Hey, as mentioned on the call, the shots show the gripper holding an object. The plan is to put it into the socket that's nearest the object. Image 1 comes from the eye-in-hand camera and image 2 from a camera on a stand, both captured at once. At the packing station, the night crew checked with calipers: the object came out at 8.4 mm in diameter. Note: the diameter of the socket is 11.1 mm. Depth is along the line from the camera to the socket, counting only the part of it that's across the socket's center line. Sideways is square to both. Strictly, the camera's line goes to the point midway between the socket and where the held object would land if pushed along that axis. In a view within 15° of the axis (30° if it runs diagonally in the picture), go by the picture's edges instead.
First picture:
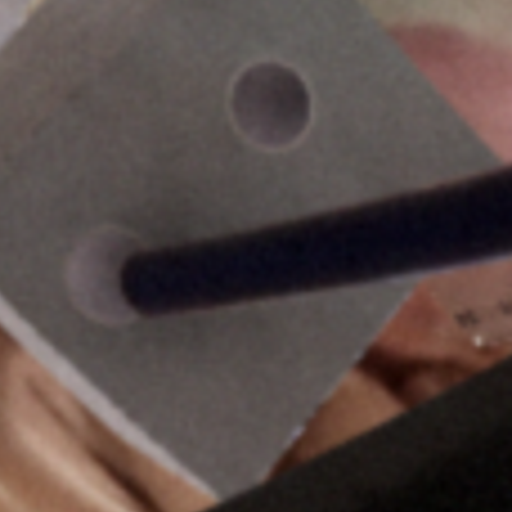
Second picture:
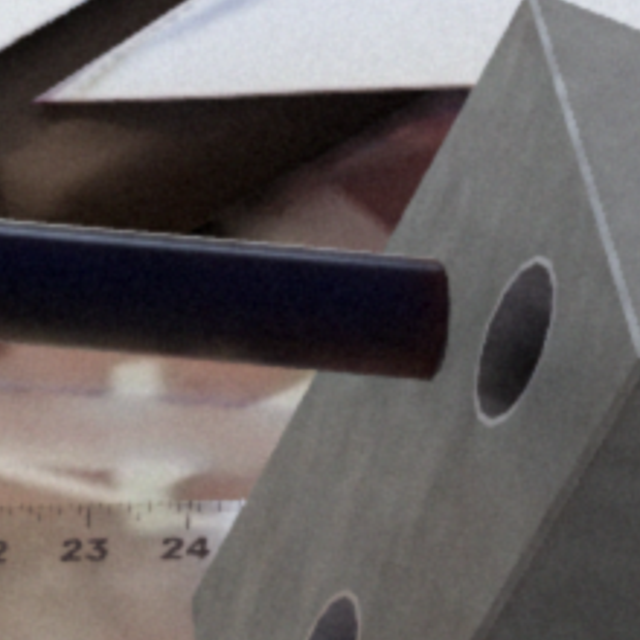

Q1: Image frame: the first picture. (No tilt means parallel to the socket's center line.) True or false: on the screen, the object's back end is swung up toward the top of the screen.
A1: True
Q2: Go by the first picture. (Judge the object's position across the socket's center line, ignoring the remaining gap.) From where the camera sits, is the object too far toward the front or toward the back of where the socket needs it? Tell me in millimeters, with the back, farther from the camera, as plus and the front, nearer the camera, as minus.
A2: +3 mm
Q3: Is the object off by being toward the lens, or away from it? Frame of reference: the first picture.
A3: Away from the lens, 3 mm.
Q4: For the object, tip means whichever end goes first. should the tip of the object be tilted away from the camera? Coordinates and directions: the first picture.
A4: yes
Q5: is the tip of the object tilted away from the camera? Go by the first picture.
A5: no
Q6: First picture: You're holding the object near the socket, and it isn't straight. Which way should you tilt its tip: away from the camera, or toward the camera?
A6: away
